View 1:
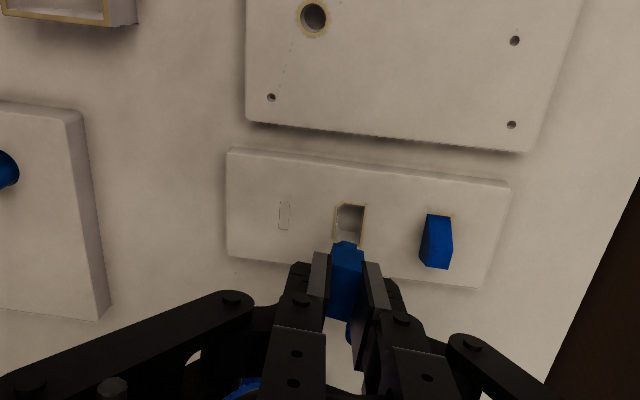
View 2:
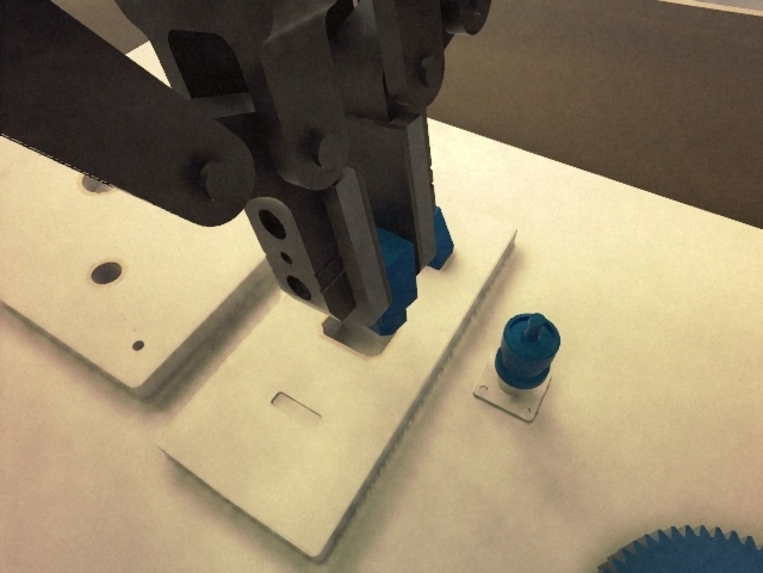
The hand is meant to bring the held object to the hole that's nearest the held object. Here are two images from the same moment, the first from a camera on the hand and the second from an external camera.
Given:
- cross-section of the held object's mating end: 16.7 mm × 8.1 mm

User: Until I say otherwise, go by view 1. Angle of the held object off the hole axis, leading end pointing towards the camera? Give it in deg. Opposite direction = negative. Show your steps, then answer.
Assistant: If it were straight, the held object would be seen about 34° from end-on
It's seen about 28° from end-on
Its tail end leans 34 - 28 = 6° towards the camera, so its leading end points away from the camera
Final answer: -6
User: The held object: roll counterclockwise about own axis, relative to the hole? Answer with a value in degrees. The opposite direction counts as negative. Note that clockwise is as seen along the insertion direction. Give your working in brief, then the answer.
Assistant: Across its leading end, its midline runs from [331, 256] to [350, 262]
Matched to the hole, that would run from [331, 258] to [351, 260]
So it's rolled about 11° clockwise
Final answer: -11
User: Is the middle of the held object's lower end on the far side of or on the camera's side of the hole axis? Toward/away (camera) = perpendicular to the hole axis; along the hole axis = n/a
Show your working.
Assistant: View 1: leading end at [341, 259], hole at [348, 225]
View 2: leading end at [372, 314], hole at [356, 331]
Let g be the gap along the axis, d the offset away from view 1's camera, and s the offset to the right in view 1
s ≈ -1.9 mm
In view 1 it looks 13.9 mm out along the axis: 0.5 g + 0.87 d + 0.01 s = 13.9
In view 2 it looks 3.7 mm out along the axis: 0.54 g - 0.5 d + 0.68 s = 3.7
Solving: g = 15.7 mm, d = 7.0 mm
Final answer: Far side
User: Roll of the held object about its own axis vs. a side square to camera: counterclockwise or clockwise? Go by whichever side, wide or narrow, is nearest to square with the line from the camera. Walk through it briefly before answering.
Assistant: Across its leading end, its midline runs from [331, 256] to [350, 262]
Square to the camera, that would run from [331, 259] to [351, 259]
So it's rolled about 16° clockwise
Final answer: Clockwise
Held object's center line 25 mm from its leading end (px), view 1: [340, 292]
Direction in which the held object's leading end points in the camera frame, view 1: [0.05, -0.34, 0.94]
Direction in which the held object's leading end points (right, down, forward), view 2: [0.10, 0.67, 0.73]
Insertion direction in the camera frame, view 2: [0.02, 0.61, 0.79]
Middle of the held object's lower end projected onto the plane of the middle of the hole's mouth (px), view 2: [375, 346]
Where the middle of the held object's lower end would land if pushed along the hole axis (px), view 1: [343, 239]
